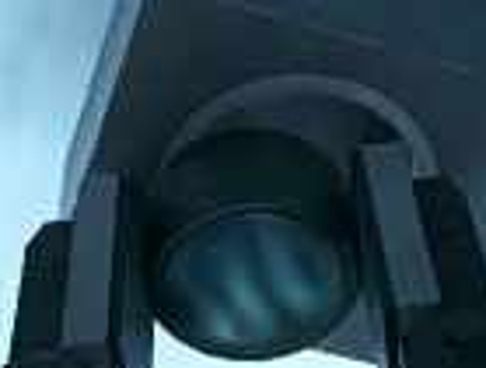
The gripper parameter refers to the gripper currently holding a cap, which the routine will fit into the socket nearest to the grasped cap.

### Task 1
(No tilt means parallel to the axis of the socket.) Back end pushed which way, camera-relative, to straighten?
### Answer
Toward the camera.

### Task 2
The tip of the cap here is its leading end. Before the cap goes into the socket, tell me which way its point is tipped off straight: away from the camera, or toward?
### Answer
Toward

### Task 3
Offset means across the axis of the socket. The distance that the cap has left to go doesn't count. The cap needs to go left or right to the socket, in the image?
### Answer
Right

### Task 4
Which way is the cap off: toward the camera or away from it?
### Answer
Toward the camera, 2 mm.
